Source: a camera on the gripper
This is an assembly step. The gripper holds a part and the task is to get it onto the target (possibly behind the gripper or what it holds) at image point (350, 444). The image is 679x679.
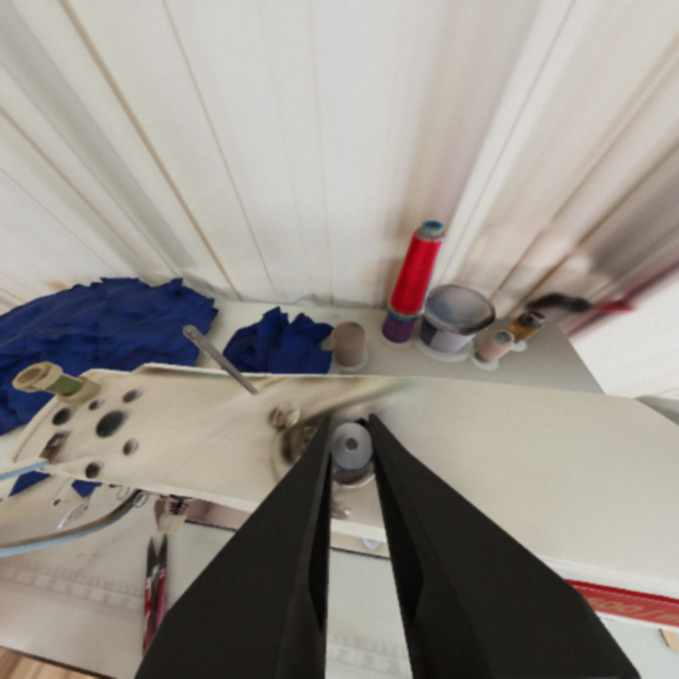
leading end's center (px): (351, 447)
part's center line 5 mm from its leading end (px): (351, 445)
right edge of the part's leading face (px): (371, 447)
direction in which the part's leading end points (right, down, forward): [0.04, 0.62, 0.79]
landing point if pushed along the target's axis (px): (351, 448)
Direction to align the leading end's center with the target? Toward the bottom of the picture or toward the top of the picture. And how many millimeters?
up, 1.6 mm
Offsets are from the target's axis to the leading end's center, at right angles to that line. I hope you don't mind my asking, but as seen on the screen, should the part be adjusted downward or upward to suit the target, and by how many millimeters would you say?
Upward, 1.6 mm
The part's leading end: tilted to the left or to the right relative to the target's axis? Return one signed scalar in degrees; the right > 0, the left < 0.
1
